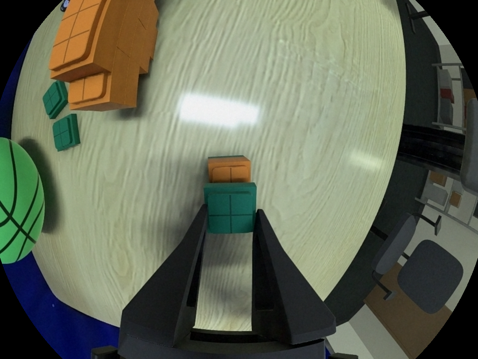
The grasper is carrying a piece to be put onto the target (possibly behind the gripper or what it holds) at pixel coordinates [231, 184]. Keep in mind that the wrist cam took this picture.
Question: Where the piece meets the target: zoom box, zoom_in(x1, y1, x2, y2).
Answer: zoom_in(170, 140, 270, 240)
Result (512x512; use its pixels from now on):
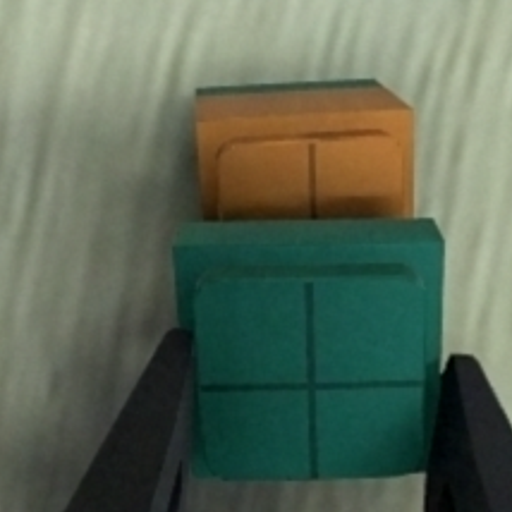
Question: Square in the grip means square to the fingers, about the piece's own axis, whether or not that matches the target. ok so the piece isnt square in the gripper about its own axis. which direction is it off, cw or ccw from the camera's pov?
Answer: ccw
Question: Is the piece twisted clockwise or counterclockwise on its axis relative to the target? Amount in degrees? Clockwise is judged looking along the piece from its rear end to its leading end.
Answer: Clockwise, 1°
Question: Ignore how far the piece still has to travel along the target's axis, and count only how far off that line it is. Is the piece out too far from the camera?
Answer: Yes
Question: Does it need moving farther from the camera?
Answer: No.
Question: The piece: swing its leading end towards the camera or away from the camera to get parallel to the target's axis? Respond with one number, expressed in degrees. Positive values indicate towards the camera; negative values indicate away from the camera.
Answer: 4
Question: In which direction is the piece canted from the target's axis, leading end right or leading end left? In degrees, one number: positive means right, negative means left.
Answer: 6
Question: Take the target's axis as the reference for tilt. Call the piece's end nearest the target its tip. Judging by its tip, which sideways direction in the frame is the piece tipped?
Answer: Right
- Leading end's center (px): (310, 336)
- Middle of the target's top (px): (314, 231)
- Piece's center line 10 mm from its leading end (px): (311, 370)
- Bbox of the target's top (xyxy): [214, 133, 406, 324]
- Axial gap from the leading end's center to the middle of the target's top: 15.0 mm
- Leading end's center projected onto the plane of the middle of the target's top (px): (297, 292)
